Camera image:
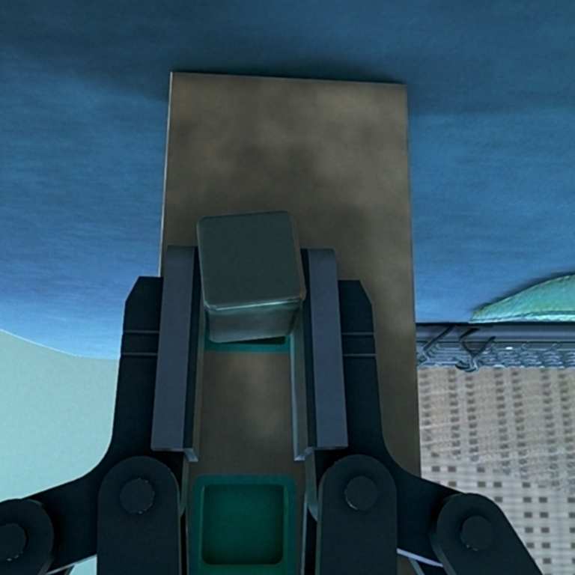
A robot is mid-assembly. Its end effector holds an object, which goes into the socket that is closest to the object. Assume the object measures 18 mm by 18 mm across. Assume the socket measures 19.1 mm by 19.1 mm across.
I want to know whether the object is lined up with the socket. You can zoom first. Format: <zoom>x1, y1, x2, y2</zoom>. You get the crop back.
<zoom>170, 210, 360, 400</zoom>
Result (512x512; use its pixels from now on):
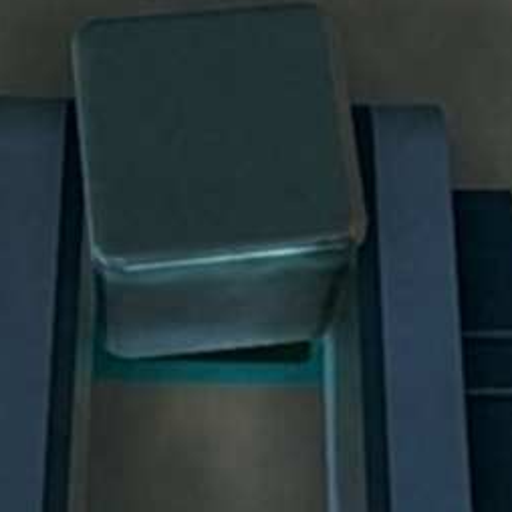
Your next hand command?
Tilt the object's tail end 7 deg down in the image, pivoting on its leading end. Twist it 8 deg clockwise, as seen from its tail end. Move the object 1 mm right and 2 mm up in the image. Then push it straight in.
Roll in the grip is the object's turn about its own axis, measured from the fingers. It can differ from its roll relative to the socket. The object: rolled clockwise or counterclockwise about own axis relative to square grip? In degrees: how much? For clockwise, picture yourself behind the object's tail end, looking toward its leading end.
counterclockwise, 7 deg
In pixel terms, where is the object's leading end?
(207, 242)
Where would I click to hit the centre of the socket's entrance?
(214, 253)
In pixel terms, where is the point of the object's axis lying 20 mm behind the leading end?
(216, 144)
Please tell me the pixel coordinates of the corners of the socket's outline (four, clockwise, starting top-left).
(108, 144), (324, 150), (322, 364), (99, 359)
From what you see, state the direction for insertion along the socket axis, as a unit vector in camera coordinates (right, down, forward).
[-0.08, 0.23, 0.97]
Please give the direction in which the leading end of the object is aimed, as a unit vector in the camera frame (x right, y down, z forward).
[-0.09, 0.35, 0.93]
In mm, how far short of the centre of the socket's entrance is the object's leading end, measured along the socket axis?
Can't tell exactly from nearly end-on: about 3 to 19 mm. A side view would settle it.
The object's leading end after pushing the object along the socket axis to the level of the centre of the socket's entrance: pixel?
(205, 277)
